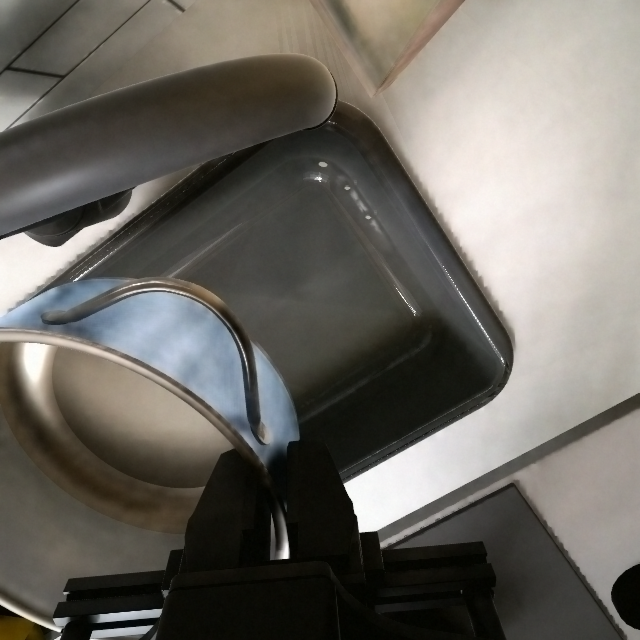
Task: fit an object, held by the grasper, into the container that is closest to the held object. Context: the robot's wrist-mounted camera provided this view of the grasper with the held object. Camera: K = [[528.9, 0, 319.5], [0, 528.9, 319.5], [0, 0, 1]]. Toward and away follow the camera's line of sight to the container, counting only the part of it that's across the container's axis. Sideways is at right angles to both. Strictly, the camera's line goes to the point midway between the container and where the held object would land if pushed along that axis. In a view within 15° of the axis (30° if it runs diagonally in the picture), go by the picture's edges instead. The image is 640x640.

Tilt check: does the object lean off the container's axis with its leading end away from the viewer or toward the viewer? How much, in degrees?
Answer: toward, 9.6 deg

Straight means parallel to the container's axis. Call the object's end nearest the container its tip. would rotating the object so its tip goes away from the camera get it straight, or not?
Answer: yes

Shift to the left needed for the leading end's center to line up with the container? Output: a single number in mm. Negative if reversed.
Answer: -24.1

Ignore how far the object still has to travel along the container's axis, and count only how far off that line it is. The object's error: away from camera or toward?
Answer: Toward the camera.
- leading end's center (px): (156, 406)
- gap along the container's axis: 76.0 mm
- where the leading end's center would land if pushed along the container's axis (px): (207, 331)
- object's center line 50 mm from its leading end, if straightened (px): (97, 494)
